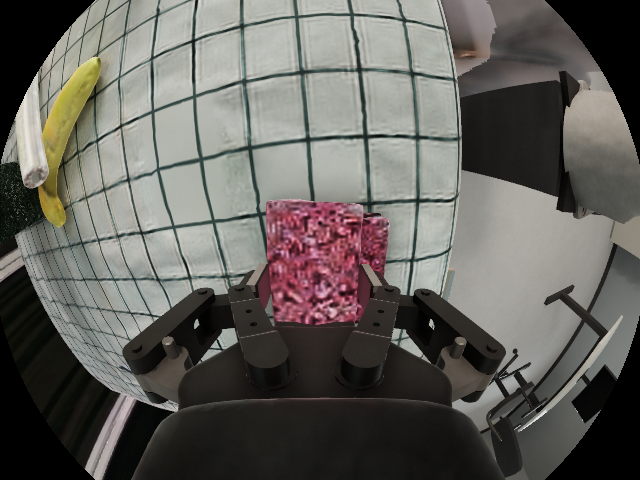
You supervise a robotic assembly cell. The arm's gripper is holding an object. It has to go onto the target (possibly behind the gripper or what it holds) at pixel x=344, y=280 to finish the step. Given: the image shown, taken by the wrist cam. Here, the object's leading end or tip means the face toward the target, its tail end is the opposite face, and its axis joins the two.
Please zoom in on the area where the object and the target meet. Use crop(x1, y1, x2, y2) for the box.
crop(200, 130, 470, 400)
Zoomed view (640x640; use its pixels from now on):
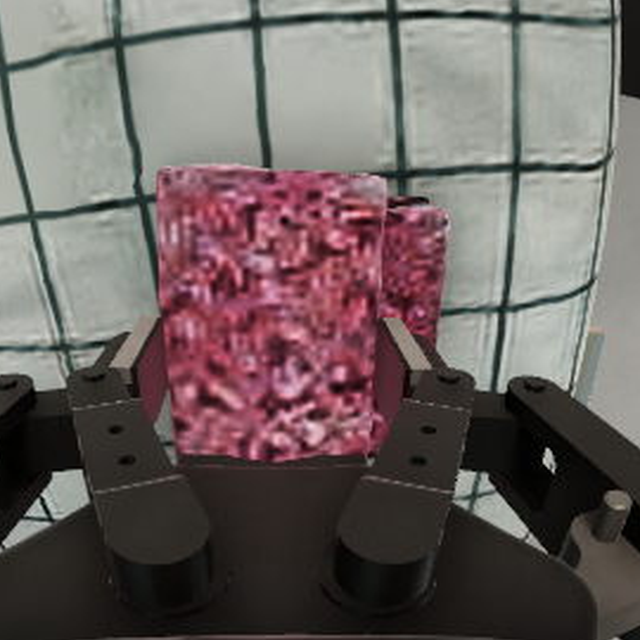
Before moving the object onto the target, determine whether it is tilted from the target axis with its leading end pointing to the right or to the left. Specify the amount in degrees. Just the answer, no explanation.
left, 0.7 degrees
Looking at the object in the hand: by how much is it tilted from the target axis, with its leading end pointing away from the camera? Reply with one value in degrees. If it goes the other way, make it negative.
8.0
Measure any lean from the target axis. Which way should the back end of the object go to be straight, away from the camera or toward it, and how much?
Away from the camera, 8.0 degrees.
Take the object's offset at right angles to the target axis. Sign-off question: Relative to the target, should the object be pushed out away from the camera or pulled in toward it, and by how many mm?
Out away from the camera, 14.1 mm
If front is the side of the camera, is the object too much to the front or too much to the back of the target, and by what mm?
Too much to the front, 14.1 mm.
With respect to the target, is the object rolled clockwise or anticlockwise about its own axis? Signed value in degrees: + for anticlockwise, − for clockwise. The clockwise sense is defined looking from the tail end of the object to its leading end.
-1.6
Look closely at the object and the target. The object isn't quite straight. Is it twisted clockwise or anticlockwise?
clockwise
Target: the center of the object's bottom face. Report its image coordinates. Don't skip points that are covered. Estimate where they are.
(270,339)
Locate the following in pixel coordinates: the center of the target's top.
(343,355)
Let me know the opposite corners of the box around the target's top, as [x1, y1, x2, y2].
[236, 209, 452, 467]
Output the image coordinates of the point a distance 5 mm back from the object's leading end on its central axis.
(270,346)
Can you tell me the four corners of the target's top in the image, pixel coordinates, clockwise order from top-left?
(236,213), (452,209), (420,457), (252,467)
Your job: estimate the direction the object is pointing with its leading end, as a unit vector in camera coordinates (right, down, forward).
[-0.03, -0.25, 0.97]
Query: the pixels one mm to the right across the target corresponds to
3.2
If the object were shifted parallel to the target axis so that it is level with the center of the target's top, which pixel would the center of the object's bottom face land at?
(270,326)
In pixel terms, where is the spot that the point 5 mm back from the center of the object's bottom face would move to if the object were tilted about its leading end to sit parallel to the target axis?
(270,348)
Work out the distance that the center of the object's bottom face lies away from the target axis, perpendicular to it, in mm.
25.1 mm
